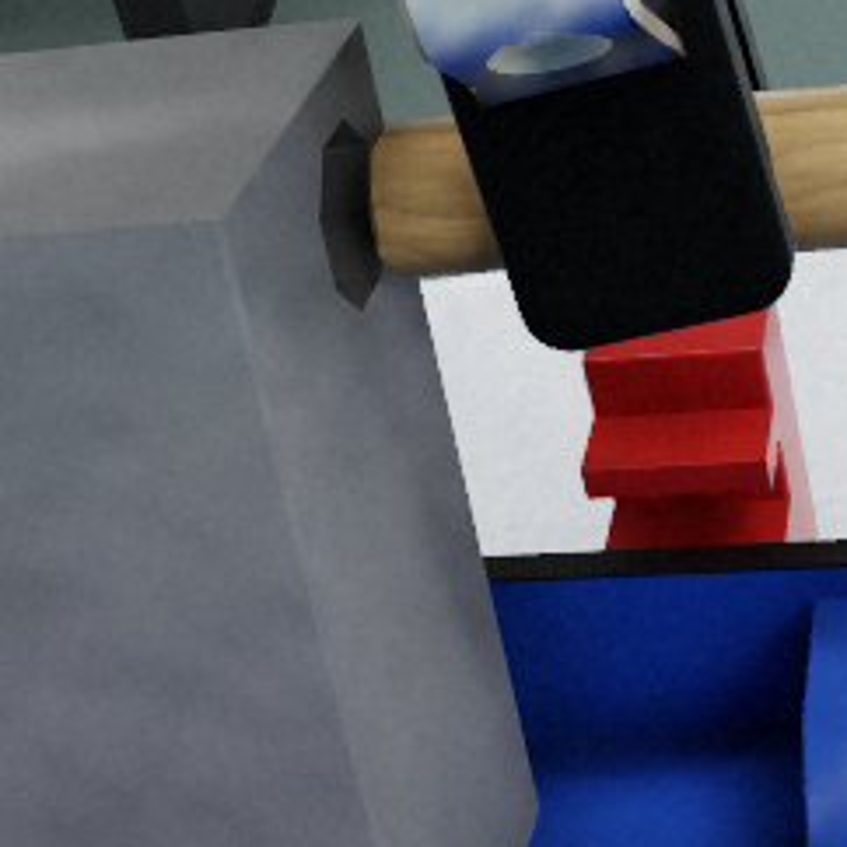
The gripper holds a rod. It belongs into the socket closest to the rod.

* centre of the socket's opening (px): (352, 215)
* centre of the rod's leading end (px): (385, 200)
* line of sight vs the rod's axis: 75.0°
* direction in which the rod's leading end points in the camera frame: [-0.97, 0.07, 0.23]
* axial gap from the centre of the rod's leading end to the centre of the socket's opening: 1 mm
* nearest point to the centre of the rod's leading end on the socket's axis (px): (366, 213)
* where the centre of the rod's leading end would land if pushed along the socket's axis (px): (371, 201)
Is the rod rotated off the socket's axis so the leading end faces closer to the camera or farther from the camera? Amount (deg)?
closer, 3.3°
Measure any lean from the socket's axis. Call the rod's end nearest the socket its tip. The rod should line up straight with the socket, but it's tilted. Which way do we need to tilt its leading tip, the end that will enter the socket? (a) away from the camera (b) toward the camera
a
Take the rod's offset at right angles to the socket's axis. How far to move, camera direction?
5 mm toward the camera.
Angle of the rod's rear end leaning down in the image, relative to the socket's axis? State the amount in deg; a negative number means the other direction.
0.7
